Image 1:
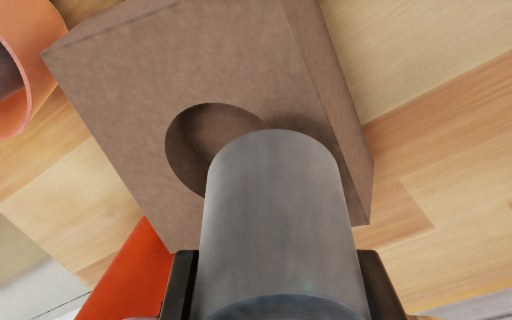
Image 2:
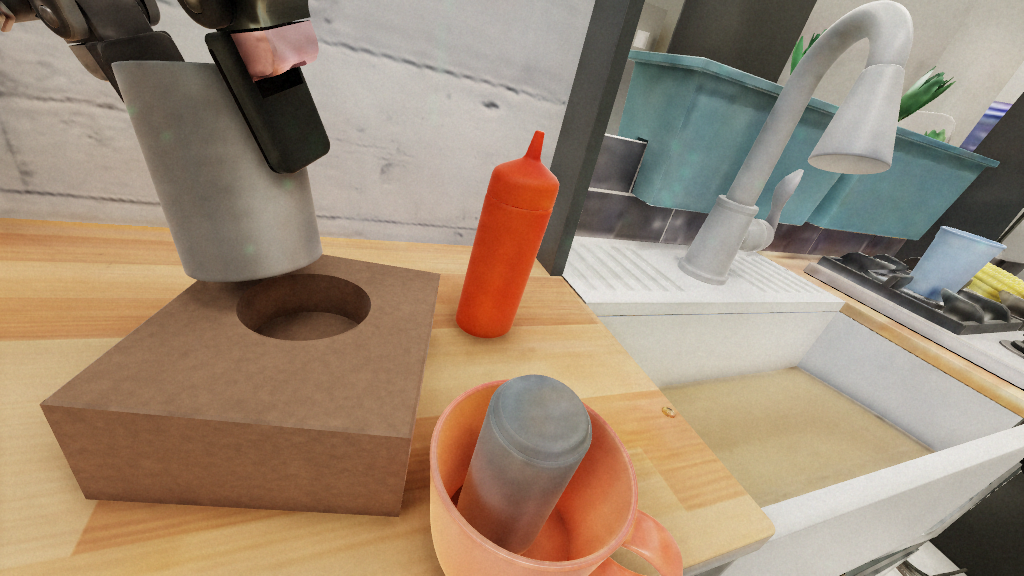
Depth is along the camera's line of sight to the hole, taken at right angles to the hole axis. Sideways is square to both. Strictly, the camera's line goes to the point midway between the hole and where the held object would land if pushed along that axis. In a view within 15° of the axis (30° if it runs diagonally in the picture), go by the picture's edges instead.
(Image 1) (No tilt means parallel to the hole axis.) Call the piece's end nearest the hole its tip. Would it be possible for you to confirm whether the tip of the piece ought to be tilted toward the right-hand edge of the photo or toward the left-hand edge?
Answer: It ought to be tilted toward the right-hand edge.

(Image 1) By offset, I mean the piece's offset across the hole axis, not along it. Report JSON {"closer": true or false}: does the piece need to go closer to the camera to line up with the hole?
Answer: {"closer": false}

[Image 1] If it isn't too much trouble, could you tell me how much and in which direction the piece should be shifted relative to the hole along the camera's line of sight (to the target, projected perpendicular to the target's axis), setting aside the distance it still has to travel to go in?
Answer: 7.8 mm away from the camera

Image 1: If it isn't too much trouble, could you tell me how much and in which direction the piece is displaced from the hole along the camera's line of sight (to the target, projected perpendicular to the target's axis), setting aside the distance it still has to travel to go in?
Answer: 7.8 mm toward the camera

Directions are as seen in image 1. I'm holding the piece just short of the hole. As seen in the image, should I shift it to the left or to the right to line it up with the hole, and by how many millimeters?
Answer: To the left, 18.5 mm

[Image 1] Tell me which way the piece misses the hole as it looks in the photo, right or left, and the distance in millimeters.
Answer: Right, 18.5 millimeters

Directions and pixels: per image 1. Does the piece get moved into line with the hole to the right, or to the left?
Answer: left
